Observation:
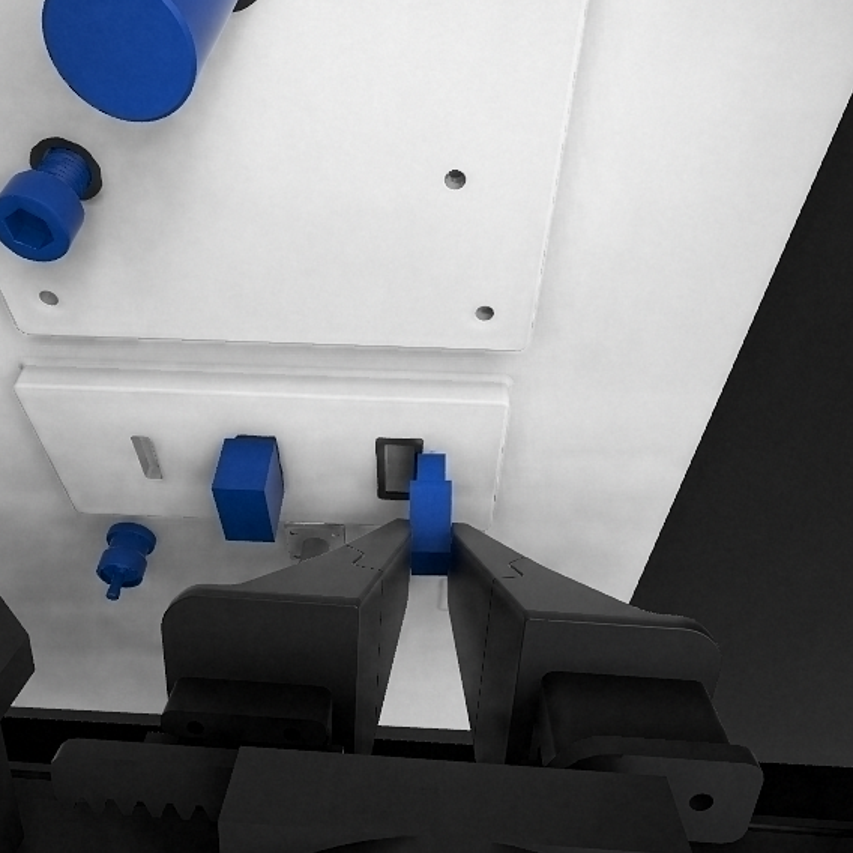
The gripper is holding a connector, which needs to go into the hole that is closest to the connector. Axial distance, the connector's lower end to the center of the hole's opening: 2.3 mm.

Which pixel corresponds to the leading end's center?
(432, 478)
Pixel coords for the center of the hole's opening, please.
(399, 470)
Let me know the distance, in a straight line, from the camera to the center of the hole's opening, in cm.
19.7 cm
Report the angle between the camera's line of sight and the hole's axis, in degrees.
50.2°
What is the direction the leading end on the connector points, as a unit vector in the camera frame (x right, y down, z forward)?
[0.05, -0.73, 0.68]
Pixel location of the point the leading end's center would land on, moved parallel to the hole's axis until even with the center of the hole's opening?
(432, 471)
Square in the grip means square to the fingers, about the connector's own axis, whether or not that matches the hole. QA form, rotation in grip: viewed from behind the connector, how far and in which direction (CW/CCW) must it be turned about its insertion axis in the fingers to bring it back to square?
5.0° CW
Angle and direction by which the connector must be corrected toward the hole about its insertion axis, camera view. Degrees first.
3.6° clockwise
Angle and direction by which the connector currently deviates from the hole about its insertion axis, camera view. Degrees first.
3.6° counterclockwise
